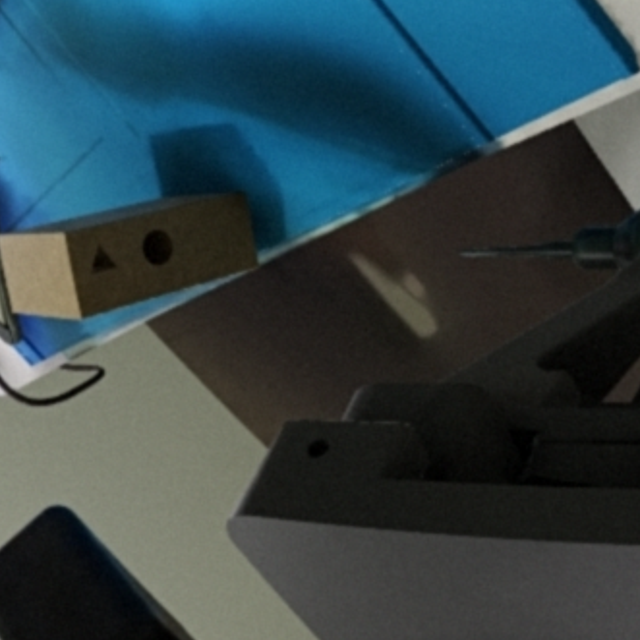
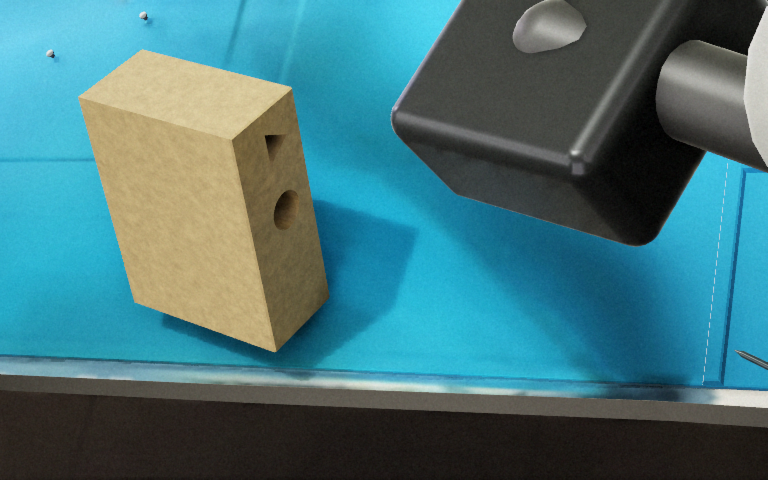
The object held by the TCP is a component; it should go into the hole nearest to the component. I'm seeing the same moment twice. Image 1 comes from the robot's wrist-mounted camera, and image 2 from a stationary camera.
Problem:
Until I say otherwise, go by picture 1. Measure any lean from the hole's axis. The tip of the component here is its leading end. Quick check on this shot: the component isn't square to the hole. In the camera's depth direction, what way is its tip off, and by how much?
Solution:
Toward the camera, 11°
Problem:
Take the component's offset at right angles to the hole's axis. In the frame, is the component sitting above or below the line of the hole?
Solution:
Below
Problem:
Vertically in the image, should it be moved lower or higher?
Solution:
Higher
